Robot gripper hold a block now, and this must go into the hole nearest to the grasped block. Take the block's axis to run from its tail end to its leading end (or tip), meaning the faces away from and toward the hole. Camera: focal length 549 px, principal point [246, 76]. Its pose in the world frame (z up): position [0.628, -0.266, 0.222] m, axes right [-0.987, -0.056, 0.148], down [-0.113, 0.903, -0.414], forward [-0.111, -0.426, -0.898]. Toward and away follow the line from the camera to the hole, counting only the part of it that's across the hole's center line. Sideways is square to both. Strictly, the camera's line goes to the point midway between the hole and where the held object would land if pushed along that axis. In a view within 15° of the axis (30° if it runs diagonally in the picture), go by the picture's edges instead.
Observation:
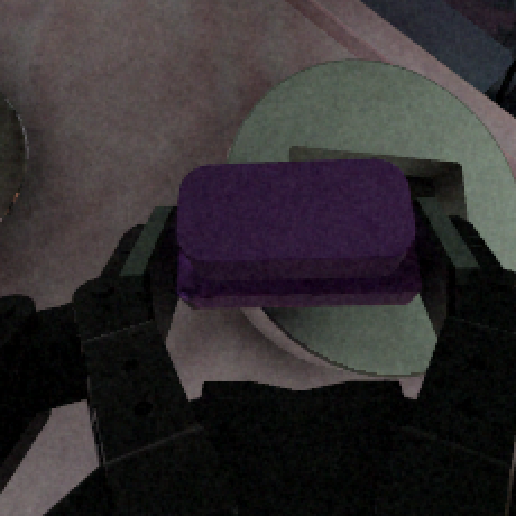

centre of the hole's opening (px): [378, 199]
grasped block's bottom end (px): [295, 250]
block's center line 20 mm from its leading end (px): [294, 230]
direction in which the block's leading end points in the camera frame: [0.09, 0.53, 0.84]
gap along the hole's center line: 16.3 mm
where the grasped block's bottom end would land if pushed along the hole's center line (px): [283, 257]

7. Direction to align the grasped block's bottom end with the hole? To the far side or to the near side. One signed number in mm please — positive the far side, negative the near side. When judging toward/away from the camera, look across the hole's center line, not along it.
39.5

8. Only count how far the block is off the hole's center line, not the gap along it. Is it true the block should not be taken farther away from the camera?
No

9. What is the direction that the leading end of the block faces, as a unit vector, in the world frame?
[-0.24, 0.12, -0.96]

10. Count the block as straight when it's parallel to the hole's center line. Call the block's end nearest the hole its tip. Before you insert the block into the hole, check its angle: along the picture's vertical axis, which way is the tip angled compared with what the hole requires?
Down

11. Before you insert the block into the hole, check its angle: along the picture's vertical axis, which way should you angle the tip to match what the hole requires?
Up

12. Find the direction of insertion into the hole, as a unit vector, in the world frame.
[0.00, 0.00, -1.00]

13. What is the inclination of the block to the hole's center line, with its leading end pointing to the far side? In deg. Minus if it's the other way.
8

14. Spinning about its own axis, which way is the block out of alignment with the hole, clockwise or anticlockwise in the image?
It's out anticlockwise.

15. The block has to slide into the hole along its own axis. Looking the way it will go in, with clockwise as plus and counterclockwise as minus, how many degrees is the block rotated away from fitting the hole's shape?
-3°

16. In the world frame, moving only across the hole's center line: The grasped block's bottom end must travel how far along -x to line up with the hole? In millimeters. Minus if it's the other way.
33.1
